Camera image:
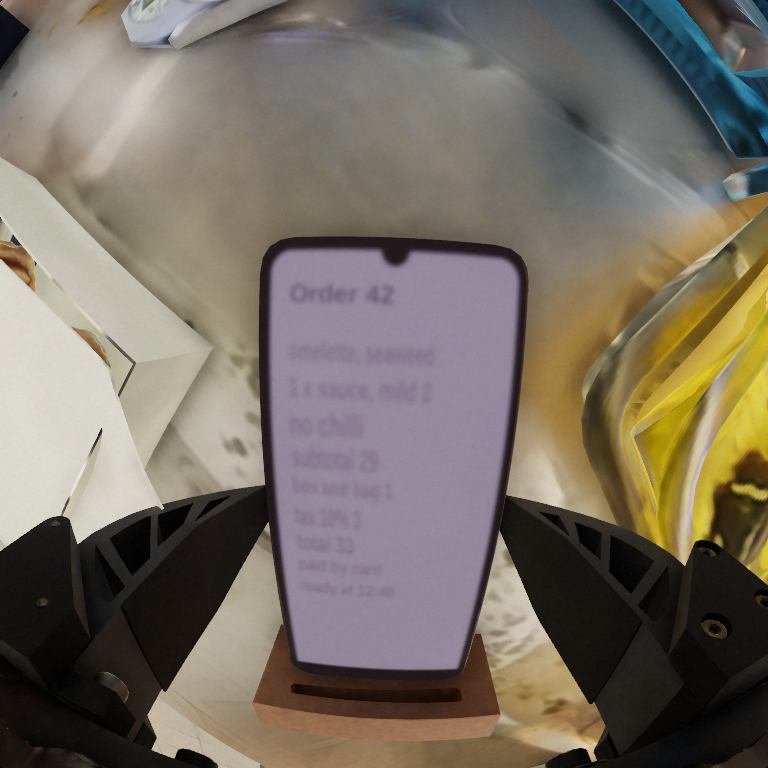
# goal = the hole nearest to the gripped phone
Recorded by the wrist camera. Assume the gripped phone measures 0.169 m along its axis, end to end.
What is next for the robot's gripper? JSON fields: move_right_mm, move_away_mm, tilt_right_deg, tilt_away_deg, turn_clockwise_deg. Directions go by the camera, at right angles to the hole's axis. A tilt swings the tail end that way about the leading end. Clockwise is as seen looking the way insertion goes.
{"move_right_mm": 0.3, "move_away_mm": -4.9, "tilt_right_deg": 0, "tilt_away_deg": 2, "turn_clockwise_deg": 0}
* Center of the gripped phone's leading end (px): [376, 675]
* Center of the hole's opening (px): [376, 694]
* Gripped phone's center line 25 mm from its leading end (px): [377, 642]
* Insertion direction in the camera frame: [-0.04, 0.99, 0.16]
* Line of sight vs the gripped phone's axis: 34°
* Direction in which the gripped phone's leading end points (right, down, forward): [-0.04, 0.98, 0.19]
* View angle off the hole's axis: 33°
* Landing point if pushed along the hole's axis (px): [375, 686]
